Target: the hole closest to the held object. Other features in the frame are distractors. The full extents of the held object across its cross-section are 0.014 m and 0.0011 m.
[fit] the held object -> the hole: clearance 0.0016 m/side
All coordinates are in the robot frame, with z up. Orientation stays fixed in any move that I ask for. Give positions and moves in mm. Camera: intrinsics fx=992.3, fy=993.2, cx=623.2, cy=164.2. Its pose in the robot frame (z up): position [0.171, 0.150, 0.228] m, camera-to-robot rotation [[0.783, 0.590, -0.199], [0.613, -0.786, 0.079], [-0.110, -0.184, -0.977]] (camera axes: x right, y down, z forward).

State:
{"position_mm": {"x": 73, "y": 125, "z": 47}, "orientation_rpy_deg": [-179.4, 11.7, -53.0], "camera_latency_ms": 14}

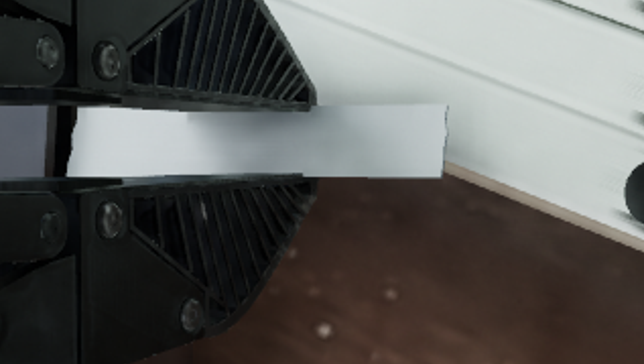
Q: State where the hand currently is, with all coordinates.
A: {"x": 73, "y": 125, "z": 47}
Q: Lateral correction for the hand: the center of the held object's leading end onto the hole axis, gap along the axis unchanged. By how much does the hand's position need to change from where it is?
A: {"x": 0, "y": 0, "z": 0}
